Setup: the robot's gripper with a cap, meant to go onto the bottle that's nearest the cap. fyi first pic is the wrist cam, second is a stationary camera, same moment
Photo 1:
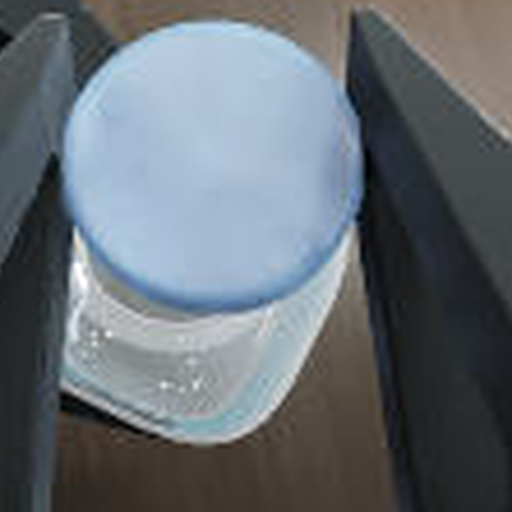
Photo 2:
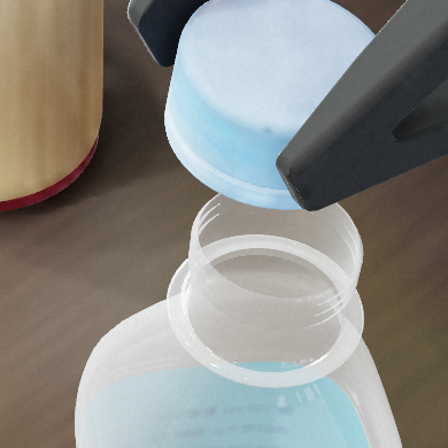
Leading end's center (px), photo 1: (214, 184)
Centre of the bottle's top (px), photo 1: (176, 229)
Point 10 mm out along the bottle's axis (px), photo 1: (178, 218)
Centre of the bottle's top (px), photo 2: (279, 238)
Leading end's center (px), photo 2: (268, 133)
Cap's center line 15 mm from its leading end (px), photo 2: (288, 57)
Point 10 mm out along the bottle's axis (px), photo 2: (288, 192)
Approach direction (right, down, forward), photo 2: [-0.15, 0.65, 0.75]
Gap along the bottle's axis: 20.2 mm
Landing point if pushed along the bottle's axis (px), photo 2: (250, 229)
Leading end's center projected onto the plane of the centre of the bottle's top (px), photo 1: (207, 210)
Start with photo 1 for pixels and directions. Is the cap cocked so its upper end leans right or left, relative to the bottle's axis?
Left
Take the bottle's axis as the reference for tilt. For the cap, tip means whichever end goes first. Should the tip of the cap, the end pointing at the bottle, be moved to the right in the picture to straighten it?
No
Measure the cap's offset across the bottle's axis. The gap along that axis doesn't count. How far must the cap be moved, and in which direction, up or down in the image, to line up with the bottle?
2.6 mm down
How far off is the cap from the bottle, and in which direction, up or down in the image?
2.6 mm up
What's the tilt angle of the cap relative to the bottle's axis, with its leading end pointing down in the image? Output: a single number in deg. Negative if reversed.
-1
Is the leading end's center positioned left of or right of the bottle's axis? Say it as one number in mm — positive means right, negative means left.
3.8
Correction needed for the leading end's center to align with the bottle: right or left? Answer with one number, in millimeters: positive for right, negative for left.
-3.8
